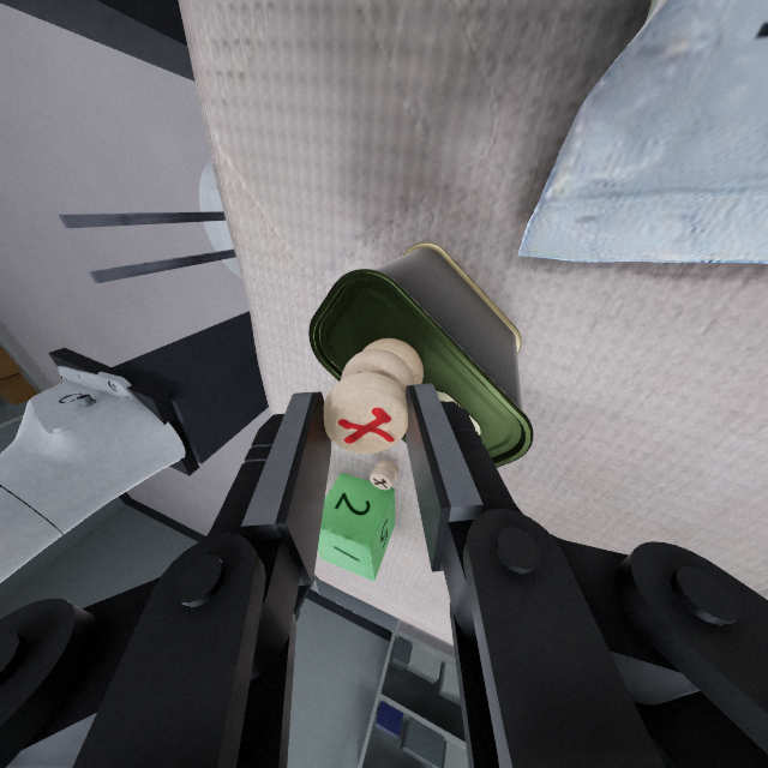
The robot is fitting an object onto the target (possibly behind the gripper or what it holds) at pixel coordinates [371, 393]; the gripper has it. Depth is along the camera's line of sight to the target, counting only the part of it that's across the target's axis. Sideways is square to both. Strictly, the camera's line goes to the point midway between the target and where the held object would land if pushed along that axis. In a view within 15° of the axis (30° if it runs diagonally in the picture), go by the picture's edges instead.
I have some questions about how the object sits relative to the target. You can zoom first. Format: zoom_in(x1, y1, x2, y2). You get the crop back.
zoom_in(300, 340, 420, 460)
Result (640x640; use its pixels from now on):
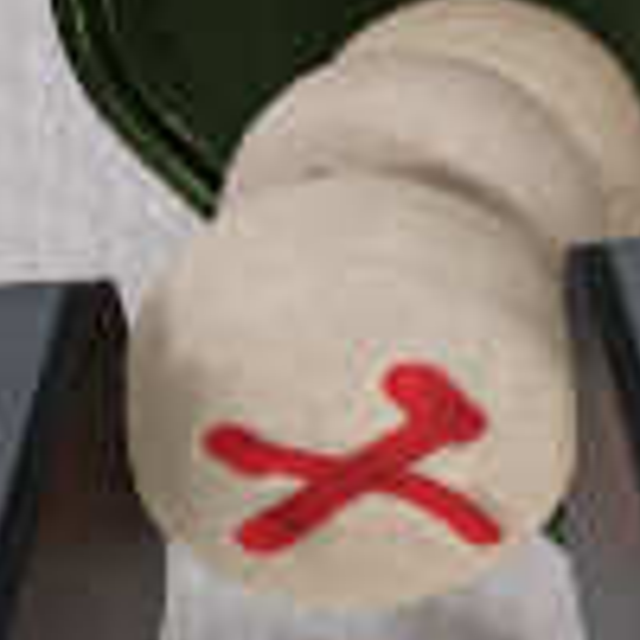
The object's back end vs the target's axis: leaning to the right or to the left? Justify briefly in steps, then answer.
Leading end at (353, 341)
10 mm back along its center line: (356, 461)
If it were straight, that would be at (276, 453)
The difference has a component of 70.8 px to the right
At about 19.45 px/mm, that's 70.8 / 19.45 = 3.6 mm
Its back end leans asin(3.6 / 10) = 21° that way, so its leading end points to the left
Answer: right
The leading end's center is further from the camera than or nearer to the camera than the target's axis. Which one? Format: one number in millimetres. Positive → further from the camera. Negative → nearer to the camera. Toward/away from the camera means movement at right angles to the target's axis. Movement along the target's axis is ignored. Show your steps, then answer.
Leading end at (353, 341), target at (381, 288)
Gap along the axis ≈ 5.6 mm
Pushed straight on, it lands at (390, 288)
Its miss has a component of 5.8 px nearer to the camera
Scale that way ≈ 12.42 px/mm
Offset = 5.8 / 12.42 = 0.5 mm
Answer: -0.5
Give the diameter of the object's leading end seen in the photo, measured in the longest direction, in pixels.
416 px
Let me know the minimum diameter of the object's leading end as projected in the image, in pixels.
327 px
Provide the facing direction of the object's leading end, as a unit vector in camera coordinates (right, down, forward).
[-0.07, -0.56, 0.83]
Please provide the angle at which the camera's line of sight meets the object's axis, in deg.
38°
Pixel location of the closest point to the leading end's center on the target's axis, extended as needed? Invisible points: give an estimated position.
(344, 342)
